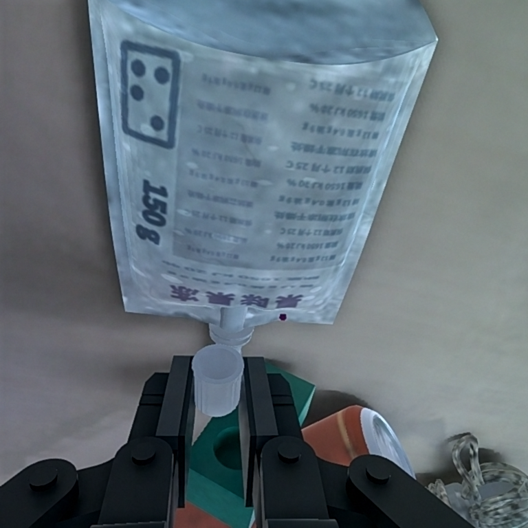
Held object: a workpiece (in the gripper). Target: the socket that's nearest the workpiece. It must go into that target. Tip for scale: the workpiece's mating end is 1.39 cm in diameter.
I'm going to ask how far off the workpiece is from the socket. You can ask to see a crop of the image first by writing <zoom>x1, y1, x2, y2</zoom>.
<zoom>120, 328, 320, 528</zoom>
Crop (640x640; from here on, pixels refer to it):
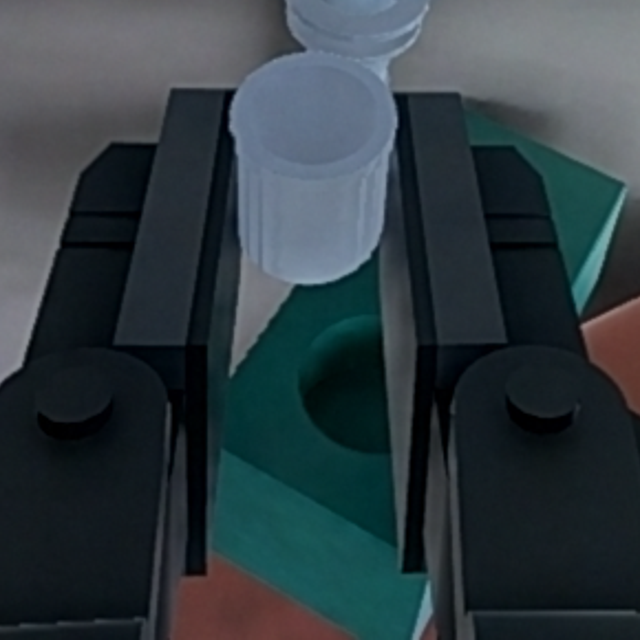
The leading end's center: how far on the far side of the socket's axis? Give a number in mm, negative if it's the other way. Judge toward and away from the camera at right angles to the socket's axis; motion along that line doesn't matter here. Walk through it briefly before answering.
Leading end at (309, 230), socket at (375, 381)
Gap along the axis ≈ 24.4 mm
Pushed straight in, it lands at (289, 376)
Its miss has a component of 7.9 px closer to the camera
Scale that way ≈ 8.49 px/mm
Offset = 7.9 / 8.49 = 0.9 mm
So: -0.9
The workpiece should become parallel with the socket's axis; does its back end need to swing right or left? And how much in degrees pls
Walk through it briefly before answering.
Leading end at (309, 230)
10 mm back along its center line: (312, 163)
If it were straight, that would be at (319, 161)
The difference has a component of 6.7 px left
At about 10.8 px/mm, that's 6.7 / 10.8 = 0.6 mm
Its back end leans asin(0.6 / 10) = 3° that way, so its leading end points right
So: right, 3°
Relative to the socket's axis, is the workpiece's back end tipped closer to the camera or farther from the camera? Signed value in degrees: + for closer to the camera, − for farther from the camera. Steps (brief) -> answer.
If it were straight, the workpiece would be seen about 38° from end-on
It's seen about 36° from end-on
Its back end leans 38 - 36 = 2° closer to the camera, so its leading end points farther from the camera
So: 2
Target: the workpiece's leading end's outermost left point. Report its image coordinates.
(238, 221)
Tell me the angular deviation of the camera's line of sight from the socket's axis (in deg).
33°
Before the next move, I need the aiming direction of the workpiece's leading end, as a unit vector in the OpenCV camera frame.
[-0.08, 0.80, 0.59]
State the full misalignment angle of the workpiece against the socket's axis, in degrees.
4°
